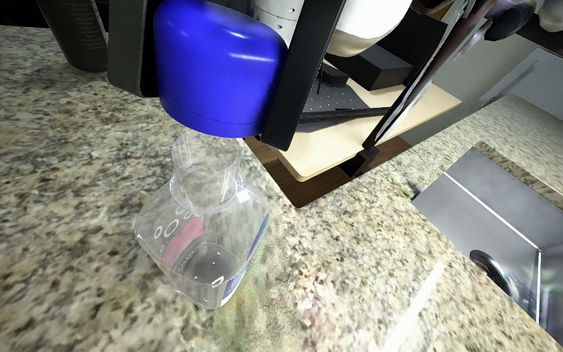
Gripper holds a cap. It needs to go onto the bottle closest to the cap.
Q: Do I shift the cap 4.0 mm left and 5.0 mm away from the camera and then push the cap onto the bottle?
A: Not yet. Tilt the cap's upper end 3.2° left and 4.6° towards the camera, pivoting on its lower end. Then make that move, and slide it straight on.
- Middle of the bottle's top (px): (208, 150)
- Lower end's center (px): (221, 105)
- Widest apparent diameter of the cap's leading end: 116 px
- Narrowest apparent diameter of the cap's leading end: 55 px
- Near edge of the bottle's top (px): (207, 176)
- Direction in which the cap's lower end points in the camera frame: [-0.31, 0.67, 0.68]
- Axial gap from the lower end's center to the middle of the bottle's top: 23.7 mm
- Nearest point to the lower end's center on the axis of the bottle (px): (207, 93)
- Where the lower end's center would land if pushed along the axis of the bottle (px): (219, 160)
